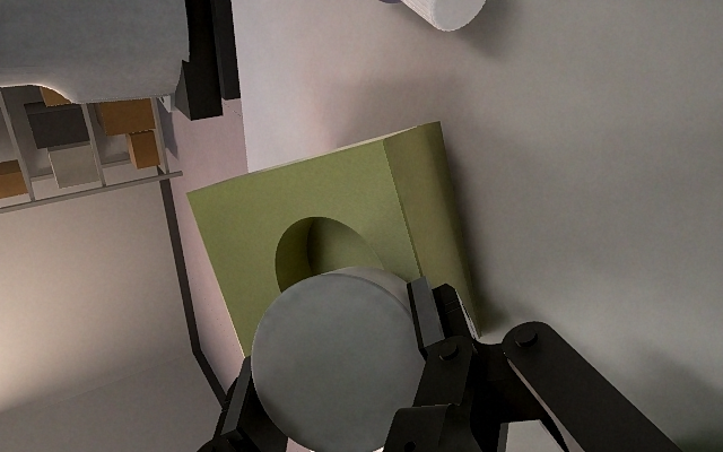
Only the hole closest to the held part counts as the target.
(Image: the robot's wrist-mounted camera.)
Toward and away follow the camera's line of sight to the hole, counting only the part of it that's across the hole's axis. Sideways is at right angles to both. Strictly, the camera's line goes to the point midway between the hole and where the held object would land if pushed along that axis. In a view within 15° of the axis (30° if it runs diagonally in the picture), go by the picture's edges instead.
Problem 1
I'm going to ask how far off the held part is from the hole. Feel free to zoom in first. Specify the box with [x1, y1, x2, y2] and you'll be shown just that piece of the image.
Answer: [190, 22, 620, 452]
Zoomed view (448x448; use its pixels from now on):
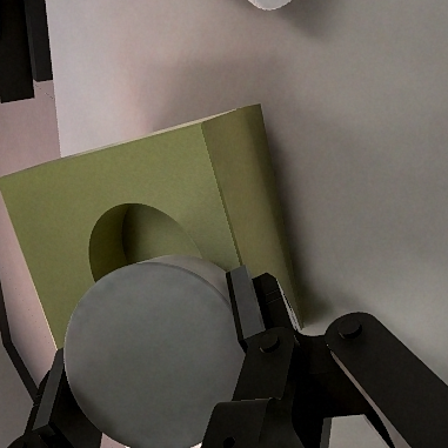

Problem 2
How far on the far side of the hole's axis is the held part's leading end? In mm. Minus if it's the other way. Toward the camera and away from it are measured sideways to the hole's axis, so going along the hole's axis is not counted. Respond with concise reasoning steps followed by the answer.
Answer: Leading end at (179, 331), hole at (144, 271)
Gap along the axis ≈ 13.0 mm
Pushed straight in, it lands at (197, 314)
Its miss has a component of 14.7 px toward the camera
Scale that way ≈ 2.0 px/mm
Offset = 14.7 / 2.0 = 7.4 mm
=> -7.4

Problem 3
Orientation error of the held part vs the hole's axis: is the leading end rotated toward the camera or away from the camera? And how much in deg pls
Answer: away, 27°

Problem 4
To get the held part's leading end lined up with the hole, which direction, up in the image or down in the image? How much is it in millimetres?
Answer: up, 24.6 mm

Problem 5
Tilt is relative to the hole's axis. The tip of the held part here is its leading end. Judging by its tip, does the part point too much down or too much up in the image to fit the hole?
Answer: down

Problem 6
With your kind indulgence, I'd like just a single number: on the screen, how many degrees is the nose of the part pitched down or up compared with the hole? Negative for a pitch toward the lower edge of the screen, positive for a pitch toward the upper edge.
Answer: -2°

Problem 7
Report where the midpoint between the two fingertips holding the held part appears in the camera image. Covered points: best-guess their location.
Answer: (164, 334)

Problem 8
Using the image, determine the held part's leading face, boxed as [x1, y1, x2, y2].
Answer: [105, 254, 256, 409]

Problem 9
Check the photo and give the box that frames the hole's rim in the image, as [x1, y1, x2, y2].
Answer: [88, 203, 208, 336]

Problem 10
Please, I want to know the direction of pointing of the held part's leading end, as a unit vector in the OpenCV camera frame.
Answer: [0.21, 0.01, 0.98]

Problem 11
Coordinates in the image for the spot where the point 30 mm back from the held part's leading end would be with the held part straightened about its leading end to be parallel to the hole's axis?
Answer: (128, 378)
